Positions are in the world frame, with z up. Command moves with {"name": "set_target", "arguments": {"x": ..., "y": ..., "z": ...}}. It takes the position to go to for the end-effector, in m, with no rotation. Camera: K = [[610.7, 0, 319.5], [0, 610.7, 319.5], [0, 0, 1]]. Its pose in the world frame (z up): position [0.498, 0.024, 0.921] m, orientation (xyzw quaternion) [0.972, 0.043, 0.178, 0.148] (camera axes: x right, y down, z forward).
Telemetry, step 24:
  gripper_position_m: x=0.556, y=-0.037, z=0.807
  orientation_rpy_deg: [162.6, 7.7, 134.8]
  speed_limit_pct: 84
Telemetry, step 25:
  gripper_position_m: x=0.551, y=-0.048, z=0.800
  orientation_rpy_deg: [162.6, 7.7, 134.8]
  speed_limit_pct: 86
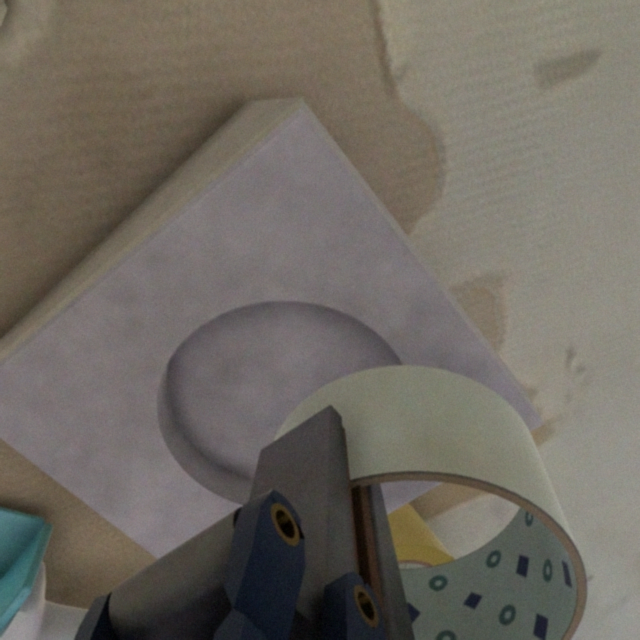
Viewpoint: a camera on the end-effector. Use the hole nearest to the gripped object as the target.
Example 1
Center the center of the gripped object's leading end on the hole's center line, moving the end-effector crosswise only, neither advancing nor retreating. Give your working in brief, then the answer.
Now at x=0.551, y=-0.048, z=0.800
Move by x=-0.034, y=-0.001, z=-0.011
x: 0.551 - 0.034 = 0.517
y: -0.048 - 0.001 = -0.049
z: 0.800 - 0.011 = 0.789
Answer: {"name": "set_target", "arguments": {"x": 0.517, "y": -0.049, "z": 0.789}}

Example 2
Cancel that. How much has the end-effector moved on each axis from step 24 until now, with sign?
x=-0.005, y=-0.011, z=-0.007

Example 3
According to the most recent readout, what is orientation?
[162.6, 7.7, 134.8]
